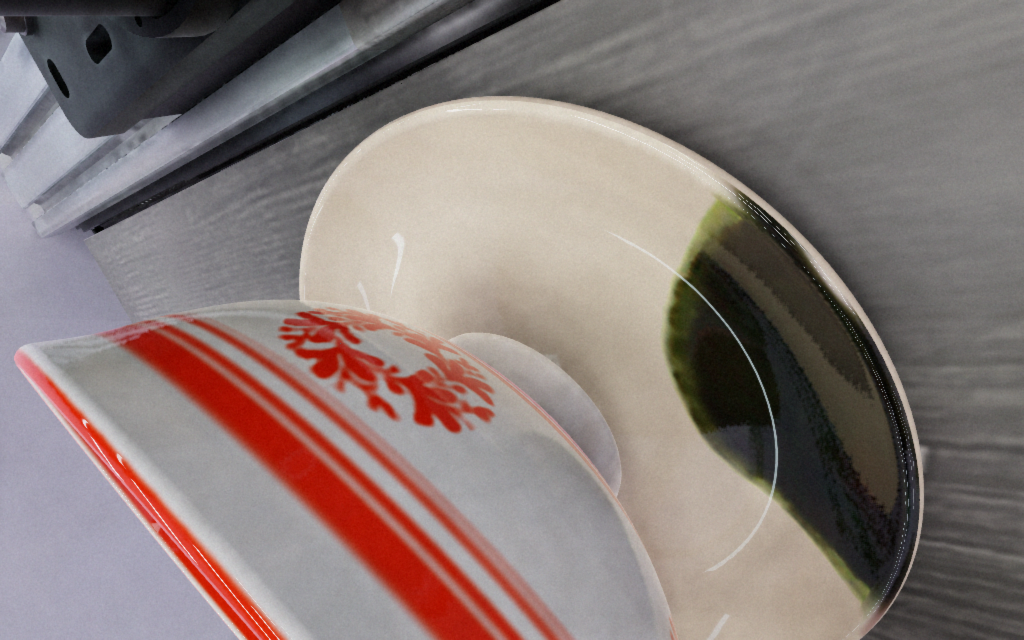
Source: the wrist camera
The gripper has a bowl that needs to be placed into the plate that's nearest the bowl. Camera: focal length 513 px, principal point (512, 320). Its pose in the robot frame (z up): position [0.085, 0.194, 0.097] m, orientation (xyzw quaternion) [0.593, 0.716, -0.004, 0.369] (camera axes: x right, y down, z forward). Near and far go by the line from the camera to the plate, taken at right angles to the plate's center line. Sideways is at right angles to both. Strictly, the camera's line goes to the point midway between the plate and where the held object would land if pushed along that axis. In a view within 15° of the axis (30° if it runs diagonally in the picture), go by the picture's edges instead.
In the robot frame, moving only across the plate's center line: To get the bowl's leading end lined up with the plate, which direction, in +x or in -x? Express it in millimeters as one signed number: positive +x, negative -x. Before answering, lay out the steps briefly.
Move right ≈ 1.8 mm, along [0.46, 0.89, 0.00]
Move away from the camera ≈ 11.1 mm, along [0.89, -0.46, 0.00]
x: 1.8 × 0.46 + 11.1 × 0.89 = 10.7 mm
=> 10.7
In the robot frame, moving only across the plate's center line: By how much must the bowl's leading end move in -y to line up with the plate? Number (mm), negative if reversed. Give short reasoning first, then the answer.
Move right ≈ 1.8 mm, along [0.46, 0.89, 0.00]
Move away from the camera ≈ 11.1 mm, along [0.89, -0.46, 0.00]
y: 1.8 × 0.89 + 11.1 × -0.46 = -3.5 mm
=> 3.5
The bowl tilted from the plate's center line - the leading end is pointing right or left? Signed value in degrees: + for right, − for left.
0
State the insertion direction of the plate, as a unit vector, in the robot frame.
[0.00, 0.00, -1.00]
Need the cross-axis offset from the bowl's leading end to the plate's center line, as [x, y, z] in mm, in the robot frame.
[10.7, -3.4, 0.0]
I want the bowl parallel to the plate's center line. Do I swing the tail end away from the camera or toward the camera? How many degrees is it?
Toward, 7°
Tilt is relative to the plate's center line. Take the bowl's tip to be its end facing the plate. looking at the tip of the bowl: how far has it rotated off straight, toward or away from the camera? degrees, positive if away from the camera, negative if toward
-7°
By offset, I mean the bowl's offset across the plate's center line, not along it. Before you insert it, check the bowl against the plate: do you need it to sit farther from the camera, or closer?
Farther
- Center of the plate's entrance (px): (518, 440)
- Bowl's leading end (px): (523, 423)
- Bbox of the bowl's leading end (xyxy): [440, 329, 624, 507]
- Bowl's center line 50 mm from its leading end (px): (342, 623)
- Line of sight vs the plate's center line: 52°
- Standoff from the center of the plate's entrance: 4.3 mm
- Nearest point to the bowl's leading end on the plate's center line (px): (508, 451)
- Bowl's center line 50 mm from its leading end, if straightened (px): (349, 617)
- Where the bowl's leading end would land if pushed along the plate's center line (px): (532, 412)
